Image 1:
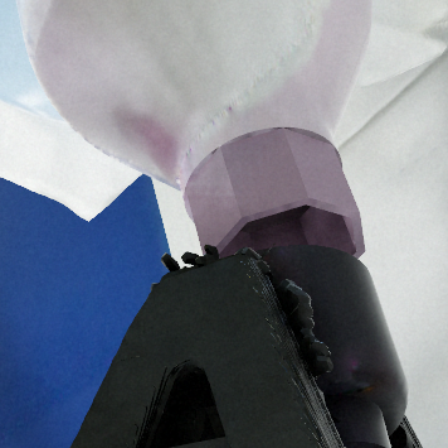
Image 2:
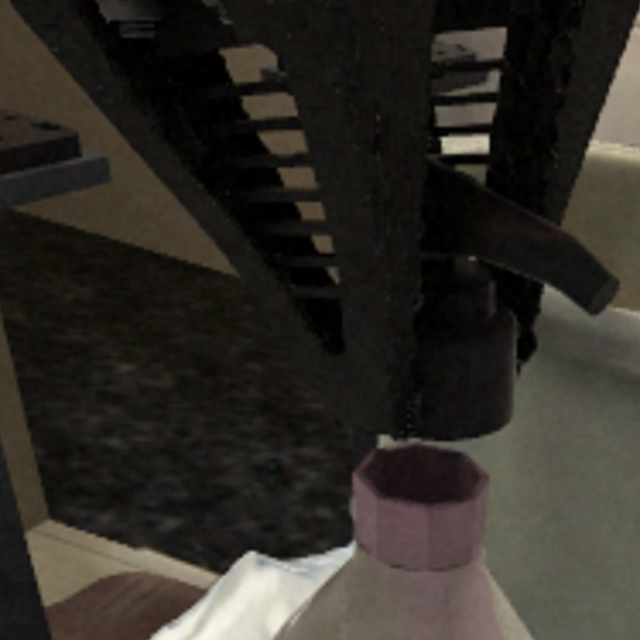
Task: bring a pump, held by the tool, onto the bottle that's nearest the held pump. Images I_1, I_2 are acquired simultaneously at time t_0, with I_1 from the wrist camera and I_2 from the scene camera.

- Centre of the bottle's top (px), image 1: x=287, y=255
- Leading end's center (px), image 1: x=265, y=312
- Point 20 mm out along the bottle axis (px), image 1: x=325, y=370
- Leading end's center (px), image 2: x=432, y=403
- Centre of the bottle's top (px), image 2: x=423, y=474
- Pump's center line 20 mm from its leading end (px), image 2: x=433, y=298
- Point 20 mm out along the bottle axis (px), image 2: x=427, y=374
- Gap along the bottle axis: 0.0112 m
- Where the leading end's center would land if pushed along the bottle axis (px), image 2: x=430, y=456
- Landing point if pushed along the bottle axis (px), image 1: x=246, y=249
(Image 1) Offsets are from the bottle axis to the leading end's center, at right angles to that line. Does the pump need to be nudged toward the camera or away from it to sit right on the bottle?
Away from it
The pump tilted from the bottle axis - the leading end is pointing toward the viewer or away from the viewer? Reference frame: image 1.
Toward
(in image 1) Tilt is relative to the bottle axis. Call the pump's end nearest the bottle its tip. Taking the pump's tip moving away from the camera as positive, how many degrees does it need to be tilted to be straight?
2°
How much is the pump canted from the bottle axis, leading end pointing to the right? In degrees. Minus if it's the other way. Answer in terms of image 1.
1
